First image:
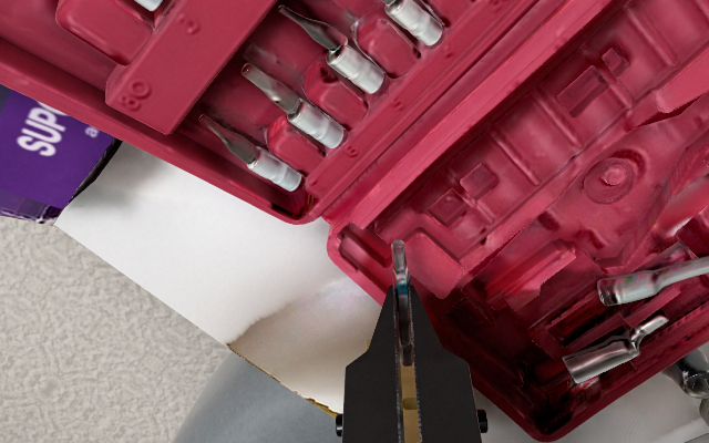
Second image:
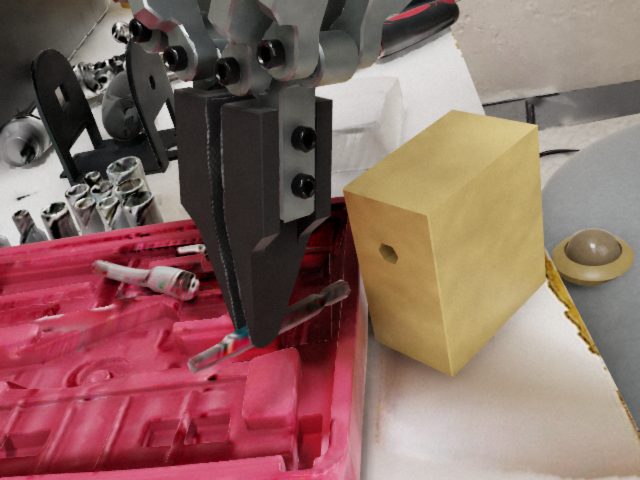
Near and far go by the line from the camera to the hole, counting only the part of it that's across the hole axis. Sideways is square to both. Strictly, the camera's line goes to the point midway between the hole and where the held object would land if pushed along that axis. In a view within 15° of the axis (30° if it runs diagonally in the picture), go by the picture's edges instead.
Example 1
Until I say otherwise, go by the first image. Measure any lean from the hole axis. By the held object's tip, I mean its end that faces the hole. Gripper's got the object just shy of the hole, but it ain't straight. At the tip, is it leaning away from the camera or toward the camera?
Away
